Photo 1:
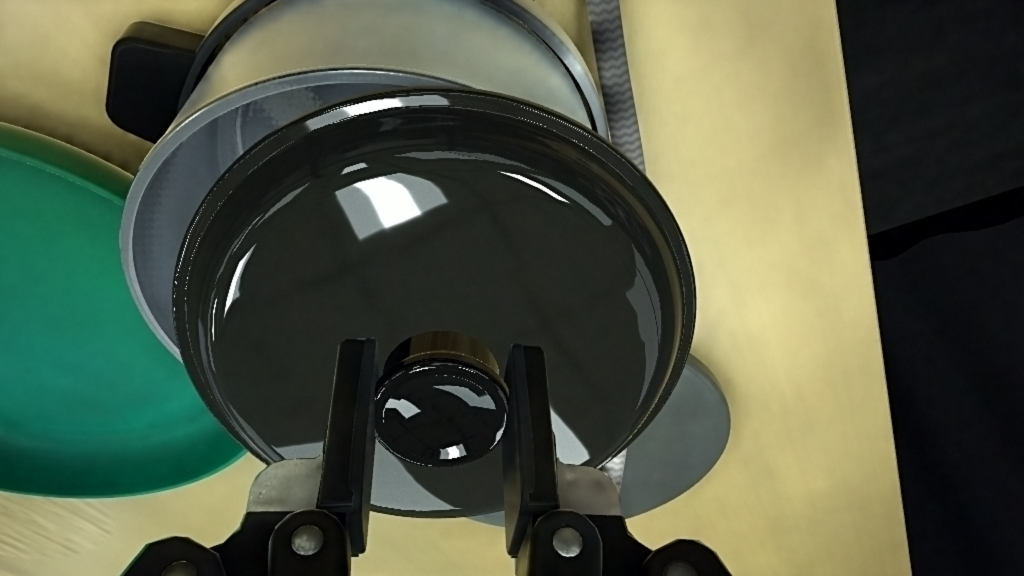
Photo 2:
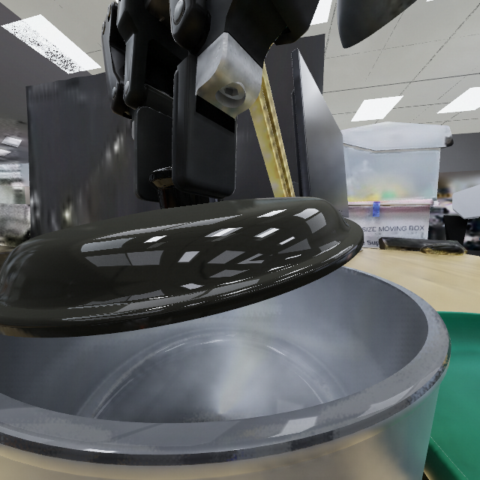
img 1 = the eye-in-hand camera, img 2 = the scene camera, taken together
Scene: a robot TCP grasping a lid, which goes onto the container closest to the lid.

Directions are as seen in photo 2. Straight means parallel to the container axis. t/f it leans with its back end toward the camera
true

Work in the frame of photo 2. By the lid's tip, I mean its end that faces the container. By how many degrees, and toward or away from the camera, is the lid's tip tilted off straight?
7 degrees, away from the camera.

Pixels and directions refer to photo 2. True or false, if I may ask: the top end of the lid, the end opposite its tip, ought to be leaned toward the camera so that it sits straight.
False

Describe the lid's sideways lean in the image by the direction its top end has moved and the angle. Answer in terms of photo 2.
Left, 9°

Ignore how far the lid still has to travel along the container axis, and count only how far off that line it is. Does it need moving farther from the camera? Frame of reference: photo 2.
No.

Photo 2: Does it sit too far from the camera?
Yes.

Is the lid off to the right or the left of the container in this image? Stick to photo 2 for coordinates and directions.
The left
